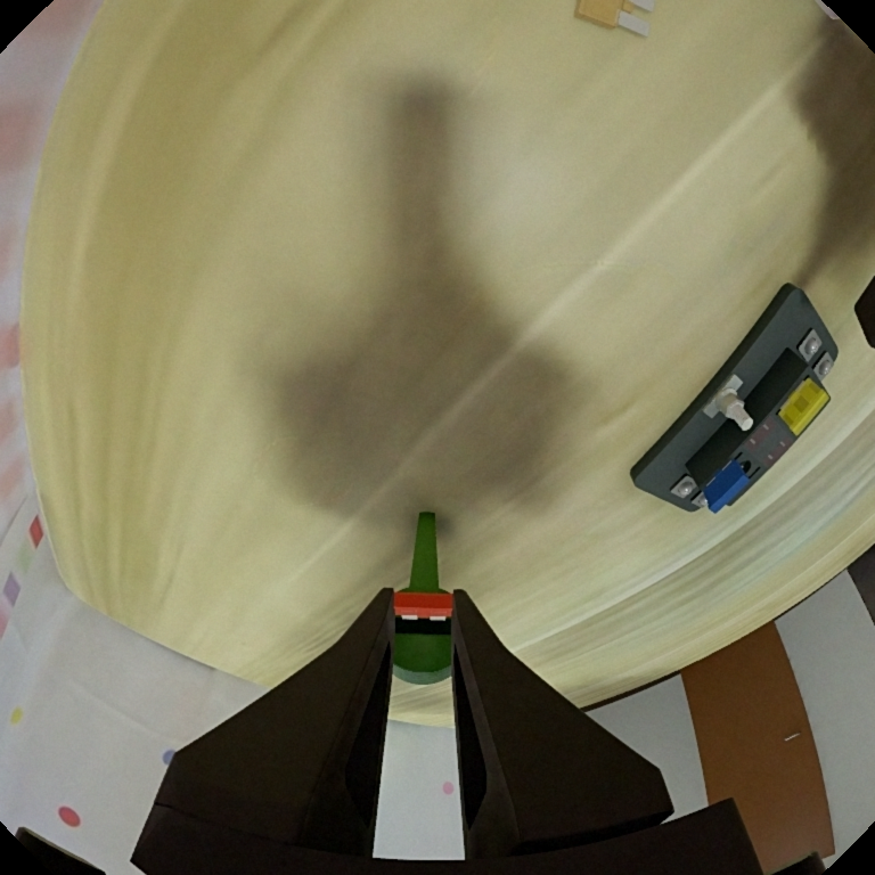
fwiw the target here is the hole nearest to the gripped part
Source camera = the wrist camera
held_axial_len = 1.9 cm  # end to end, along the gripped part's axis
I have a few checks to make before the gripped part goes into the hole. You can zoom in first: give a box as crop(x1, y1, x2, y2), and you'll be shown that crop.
crop(370, 540, 510, 680)
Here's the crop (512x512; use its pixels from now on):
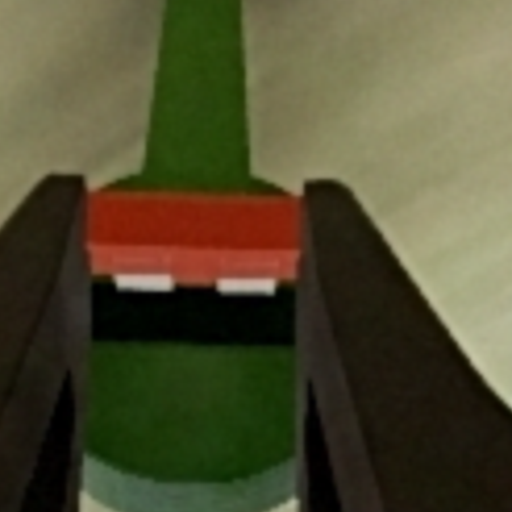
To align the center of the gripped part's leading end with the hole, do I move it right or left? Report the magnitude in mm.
0 mm
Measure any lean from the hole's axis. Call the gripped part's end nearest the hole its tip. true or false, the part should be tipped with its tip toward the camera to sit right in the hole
true
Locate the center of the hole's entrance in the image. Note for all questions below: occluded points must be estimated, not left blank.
(191, 315)
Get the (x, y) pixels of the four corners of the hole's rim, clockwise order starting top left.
(83, 282), (301, 289), (302, 345), (78, 338)
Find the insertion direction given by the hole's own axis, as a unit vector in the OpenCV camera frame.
[-0.02, 0.78, 0.62]
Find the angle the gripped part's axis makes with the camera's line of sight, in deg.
16
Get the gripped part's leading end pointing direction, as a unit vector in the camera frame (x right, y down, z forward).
[-0.02, 0.66, 0.75]
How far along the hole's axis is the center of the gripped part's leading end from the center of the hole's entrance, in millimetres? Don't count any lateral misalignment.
6 mm
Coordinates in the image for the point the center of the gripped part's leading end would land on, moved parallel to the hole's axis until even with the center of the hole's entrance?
(196, 317)
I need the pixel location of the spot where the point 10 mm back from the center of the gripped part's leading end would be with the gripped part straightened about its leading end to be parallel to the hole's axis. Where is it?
(194, 236)
